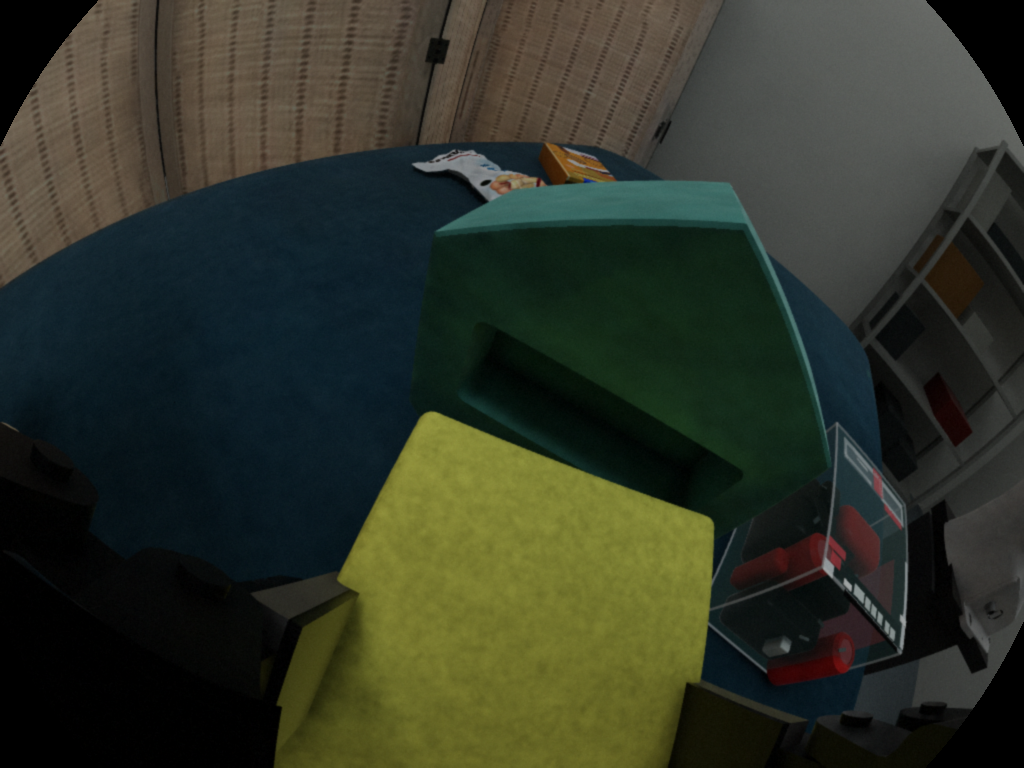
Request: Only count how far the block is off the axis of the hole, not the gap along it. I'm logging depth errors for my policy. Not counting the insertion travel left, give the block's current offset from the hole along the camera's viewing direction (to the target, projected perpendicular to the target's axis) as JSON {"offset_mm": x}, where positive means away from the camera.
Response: {"offset_mm": 6.8}

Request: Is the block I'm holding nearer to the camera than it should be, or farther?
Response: It's farther than it should be.

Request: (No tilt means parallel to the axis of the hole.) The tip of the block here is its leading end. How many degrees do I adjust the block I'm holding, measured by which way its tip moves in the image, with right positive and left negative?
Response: 9.0°

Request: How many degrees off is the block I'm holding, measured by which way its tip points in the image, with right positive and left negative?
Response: -9.0°

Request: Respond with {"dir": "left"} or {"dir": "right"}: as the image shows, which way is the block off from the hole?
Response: {"dir": "left"}

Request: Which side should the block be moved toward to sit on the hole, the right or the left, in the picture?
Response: right

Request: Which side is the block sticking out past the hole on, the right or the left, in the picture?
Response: left

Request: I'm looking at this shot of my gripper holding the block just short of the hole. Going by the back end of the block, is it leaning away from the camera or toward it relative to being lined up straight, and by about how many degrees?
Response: Away from the camera, 3.5°
